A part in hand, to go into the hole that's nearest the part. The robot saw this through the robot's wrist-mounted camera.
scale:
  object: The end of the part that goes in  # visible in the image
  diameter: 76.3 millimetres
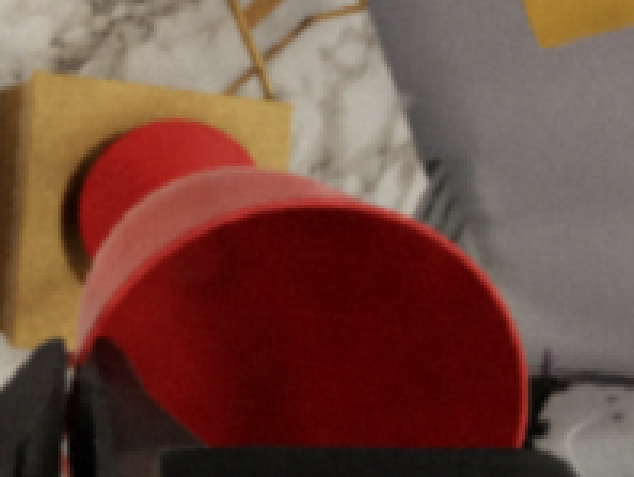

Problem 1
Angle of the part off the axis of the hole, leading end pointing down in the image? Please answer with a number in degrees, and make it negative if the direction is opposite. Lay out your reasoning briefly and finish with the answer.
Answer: Leading end at [173, 213]
50 mm back along its center line: [193, 248]
If it were straight, that would be at [223, 215]
The difference has a component of 34.3 px down in the image
At about 2.96 px/mm, that's 34.3 / 2.96 = 11.6 mm
Its tail end leans asin(11.6 / 50) = 13° that way, so its leading end points up in the image
Answer: -13

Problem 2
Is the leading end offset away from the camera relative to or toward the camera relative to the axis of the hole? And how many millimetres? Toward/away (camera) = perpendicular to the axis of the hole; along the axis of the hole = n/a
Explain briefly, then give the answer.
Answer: Leading end at [173, 213], hole at [154, 222]
Gap along the axis ≈ 11.0 mm
Pushed straight in, it lands at [164, 213]
Its miss has a component of 8.9 px away from the camera
Scale that way ≈ 2.27 px/mm
Offset = 8.9 / 2.27 = 3.9 mm
Answer: away, 3.9 mm

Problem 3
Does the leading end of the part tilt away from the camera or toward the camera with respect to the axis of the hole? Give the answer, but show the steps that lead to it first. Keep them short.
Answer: Leading end at [173, 213]
50 mm back along its center line: [193, 248]
If it were straight, that would be at [223, 215]
The difference has a component of 25.2 px toward the camera
At about 2.77 px/mm, that's 25.2 / 2.77 = 9.1 mm
Its tail end leans asin(9.1 / 50) = 10° that way, so its leading end points away from the camera
Answer: away

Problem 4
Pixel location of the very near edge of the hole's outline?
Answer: [59, 216]

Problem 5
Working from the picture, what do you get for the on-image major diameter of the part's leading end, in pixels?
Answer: 189 px

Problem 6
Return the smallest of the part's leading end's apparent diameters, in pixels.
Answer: 180 px

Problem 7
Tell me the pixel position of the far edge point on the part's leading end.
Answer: [265, 223]

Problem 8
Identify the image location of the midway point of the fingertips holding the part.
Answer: [80, 333]

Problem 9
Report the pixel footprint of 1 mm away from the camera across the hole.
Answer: 2.3

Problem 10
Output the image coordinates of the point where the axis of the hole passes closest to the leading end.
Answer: [163, 223]
